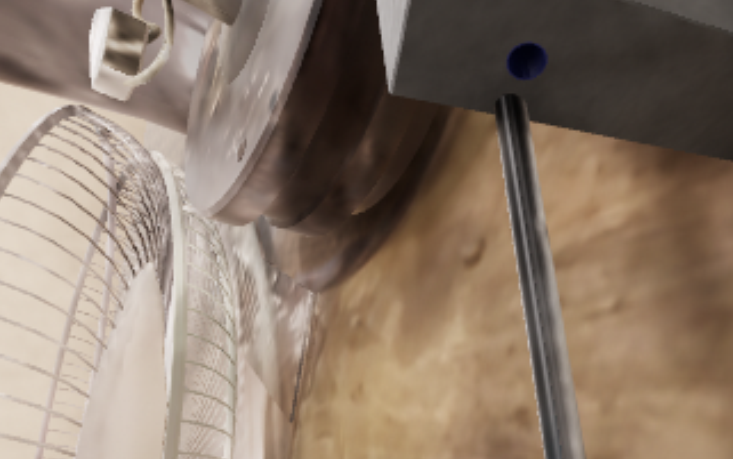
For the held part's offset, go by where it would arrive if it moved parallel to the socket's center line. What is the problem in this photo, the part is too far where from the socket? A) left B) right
A

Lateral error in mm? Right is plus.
-5.3 mm

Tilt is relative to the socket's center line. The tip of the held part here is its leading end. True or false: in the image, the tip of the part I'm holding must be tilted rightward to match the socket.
False

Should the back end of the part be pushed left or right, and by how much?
Right, 3°

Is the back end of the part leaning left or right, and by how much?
Left, 3°

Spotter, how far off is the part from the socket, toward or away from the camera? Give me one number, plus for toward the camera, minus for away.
-3.7 mm

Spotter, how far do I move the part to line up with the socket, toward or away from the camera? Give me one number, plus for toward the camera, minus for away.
+3.7 mm

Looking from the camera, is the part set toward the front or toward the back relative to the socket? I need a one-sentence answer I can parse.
It is set toward the back.
